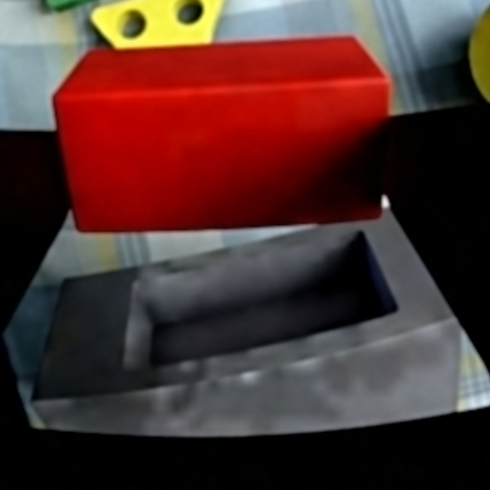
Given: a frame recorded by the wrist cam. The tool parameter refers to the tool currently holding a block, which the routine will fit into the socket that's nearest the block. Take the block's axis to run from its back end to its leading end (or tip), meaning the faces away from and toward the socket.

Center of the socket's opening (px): (253, 299)
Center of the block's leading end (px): (227, 194)
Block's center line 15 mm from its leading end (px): (224, 129)
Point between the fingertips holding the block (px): (233, 145)
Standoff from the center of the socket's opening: 34.1 mm
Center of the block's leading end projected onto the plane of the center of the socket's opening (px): (260, 308)
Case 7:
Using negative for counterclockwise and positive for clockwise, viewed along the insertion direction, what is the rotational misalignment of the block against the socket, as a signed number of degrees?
+3.1°
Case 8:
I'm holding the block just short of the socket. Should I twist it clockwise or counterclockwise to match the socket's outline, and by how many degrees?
Counterclockwise, 3.1 degrees.
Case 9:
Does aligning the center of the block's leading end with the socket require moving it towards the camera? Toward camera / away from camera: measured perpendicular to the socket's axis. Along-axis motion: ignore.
No
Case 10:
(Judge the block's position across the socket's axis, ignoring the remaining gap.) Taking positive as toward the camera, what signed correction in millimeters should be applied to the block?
-4.2 mm
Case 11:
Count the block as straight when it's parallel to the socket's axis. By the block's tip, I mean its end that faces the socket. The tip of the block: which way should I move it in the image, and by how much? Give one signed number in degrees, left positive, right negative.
-10.3°
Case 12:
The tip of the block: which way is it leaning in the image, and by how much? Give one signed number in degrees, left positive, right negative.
10.3°
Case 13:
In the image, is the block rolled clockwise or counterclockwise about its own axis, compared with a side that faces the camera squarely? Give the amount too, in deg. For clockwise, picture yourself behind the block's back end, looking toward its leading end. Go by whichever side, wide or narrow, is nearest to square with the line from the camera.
1.5° clockwise
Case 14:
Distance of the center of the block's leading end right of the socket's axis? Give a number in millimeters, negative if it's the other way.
+1.0
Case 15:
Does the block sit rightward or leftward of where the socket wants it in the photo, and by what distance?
Rightward, 1.0 mm
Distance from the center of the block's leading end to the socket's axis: 4.3 mm
